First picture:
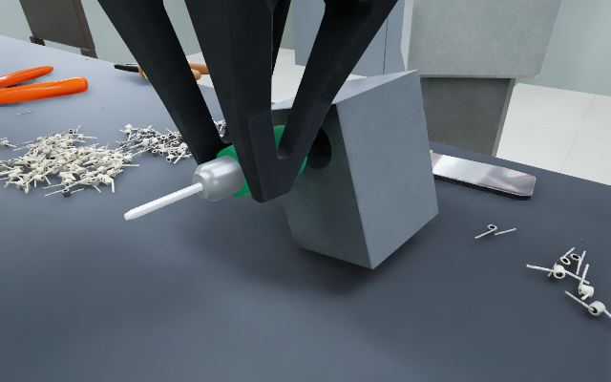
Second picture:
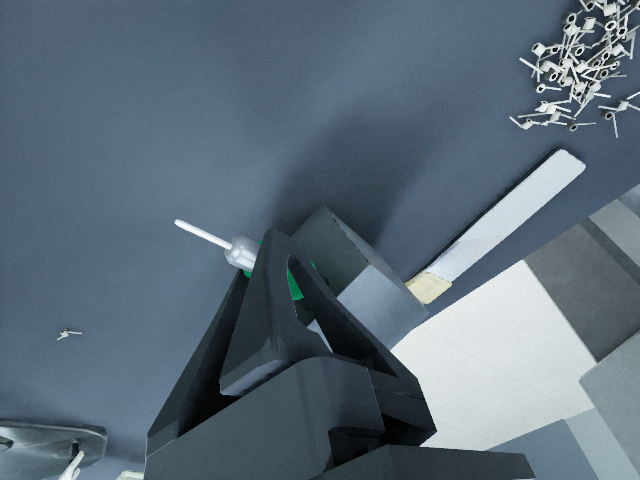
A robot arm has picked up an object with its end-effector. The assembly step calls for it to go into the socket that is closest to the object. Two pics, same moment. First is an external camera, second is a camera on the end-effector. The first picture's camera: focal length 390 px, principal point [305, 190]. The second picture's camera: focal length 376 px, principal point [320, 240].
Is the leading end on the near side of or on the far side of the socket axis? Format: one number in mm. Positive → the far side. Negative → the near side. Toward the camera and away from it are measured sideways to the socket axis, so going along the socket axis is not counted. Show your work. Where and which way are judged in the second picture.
The second picture: leading end at [303, 281], socket at [312, 291]
The first picture: leading end at [289, 150], socket at [312, 145]
Let g be the gap along the axis, d the offset away from the second picture's camera, and s the offset downward in the second picture
s ≈ -1.7 mm
In the second picture it looks 6.2 mm out along the axis: 0.8 g + 0.6 d = 6.2
In the first picture it looks -2.0 mm across the axis (down is positive): 1.0 d - 0.02 s = -2.0
Solving: g = 9.3 mm, d = -2.0 mm
=> -2.0

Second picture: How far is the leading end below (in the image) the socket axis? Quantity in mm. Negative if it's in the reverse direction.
-1.7
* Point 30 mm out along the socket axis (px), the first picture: [248, 175]
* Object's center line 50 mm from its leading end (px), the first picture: [167, 200]
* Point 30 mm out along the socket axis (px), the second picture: [265, 260]
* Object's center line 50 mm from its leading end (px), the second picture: [205, 235]
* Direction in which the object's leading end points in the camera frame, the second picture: [0.71, 0.41, 0.58]
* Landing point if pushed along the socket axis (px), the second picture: [317, 290]
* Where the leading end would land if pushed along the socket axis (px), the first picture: [307, 141]

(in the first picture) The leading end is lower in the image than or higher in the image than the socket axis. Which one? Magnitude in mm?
Higher, 2.0 mm

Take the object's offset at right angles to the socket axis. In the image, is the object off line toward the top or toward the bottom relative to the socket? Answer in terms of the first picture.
Toward the top

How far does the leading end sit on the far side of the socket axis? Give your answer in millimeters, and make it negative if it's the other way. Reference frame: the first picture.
+1.7

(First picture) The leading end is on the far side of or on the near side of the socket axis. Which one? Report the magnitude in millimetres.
Far side, 1.7 mm

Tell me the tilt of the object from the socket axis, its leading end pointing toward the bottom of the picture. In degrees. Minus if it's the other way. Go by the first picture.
+2

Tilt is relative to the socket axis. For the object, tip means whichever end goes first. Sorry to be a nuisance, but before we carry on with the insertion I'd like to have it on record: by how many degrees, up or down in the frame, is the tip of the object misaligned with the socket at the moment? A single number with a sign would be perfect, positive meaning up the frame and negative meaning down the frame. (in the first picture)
-2°

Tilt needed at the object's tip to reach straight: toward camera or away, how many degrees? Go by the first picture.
Toward, 7°

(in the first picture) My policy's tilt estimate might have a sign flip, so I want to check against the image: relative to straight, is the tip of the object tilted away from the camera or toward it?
The tip is tilted away from the camera.
